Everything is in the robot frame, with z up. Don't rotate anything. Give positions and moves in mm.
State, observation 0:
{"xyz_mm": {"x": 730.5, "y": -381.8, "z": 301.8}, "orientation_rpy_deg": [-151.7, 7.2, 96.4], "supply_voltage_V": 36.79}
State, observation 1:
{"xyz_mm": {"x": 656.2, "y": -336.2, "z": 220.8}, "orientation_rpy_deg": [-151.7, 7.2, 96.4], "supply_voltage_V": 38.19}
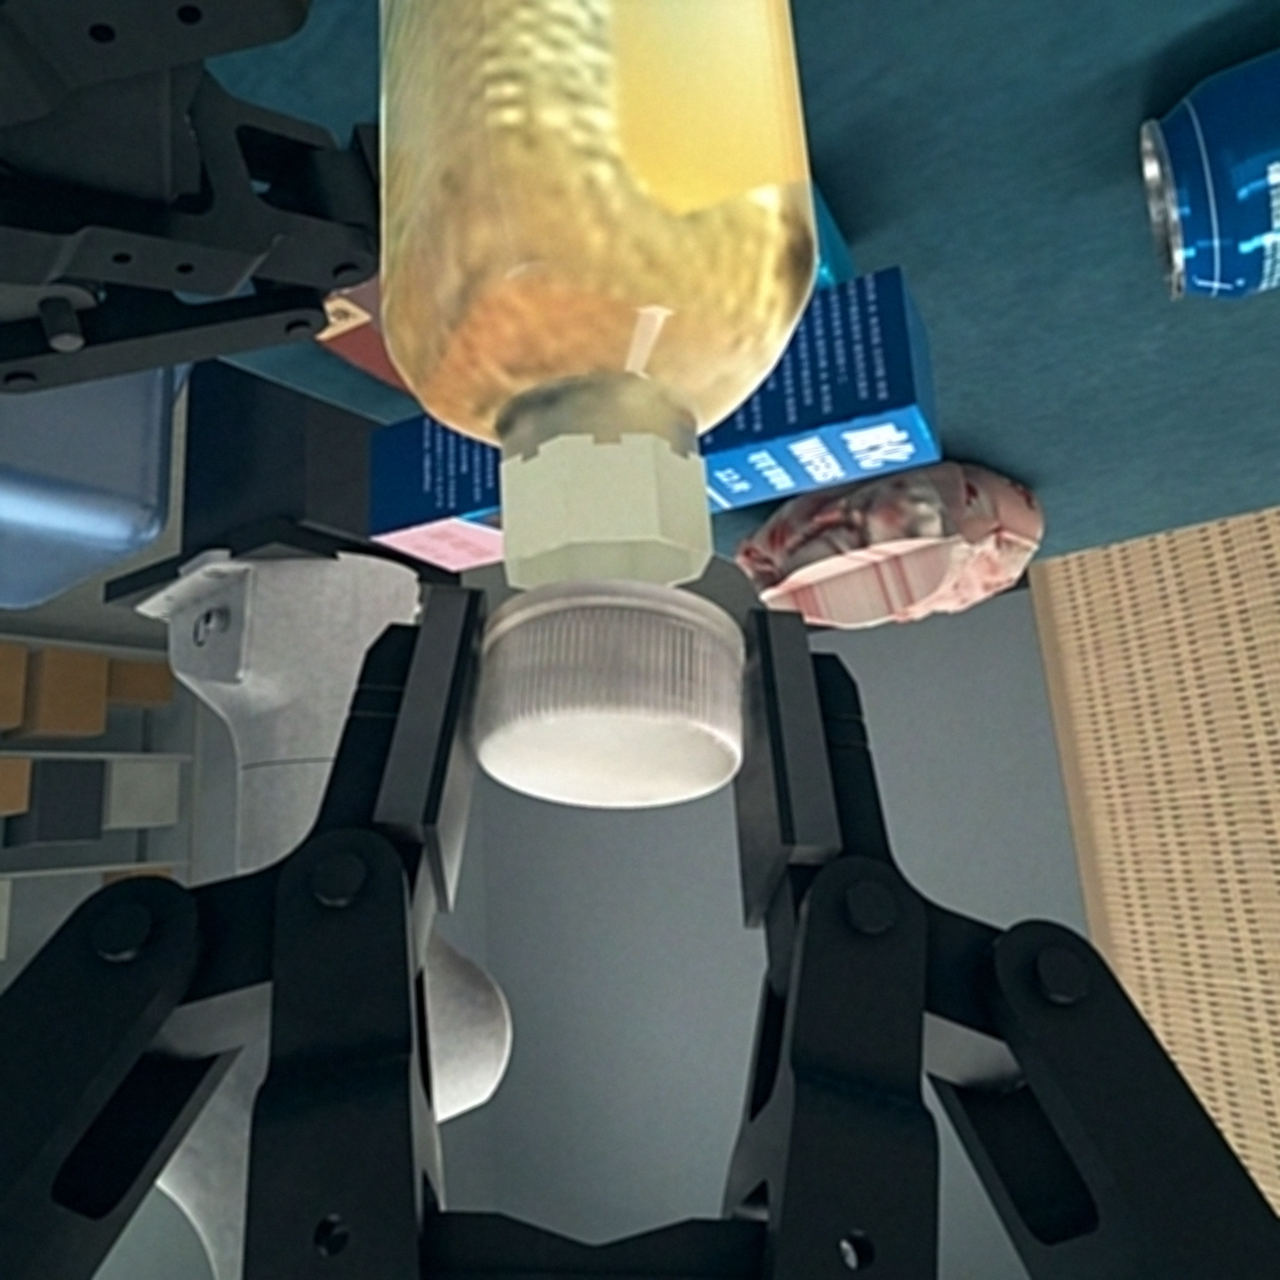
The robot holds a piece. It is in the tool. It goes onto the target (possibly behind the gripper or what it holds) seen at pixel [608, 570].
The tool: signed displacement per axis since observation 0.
{"x": -74.3, "y": 45.6, "z": -81.0}
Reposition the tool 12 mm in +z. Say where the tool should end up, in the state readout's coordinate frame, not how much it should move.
{"x": 656.2, "y": -336.2, "z": 232.8}
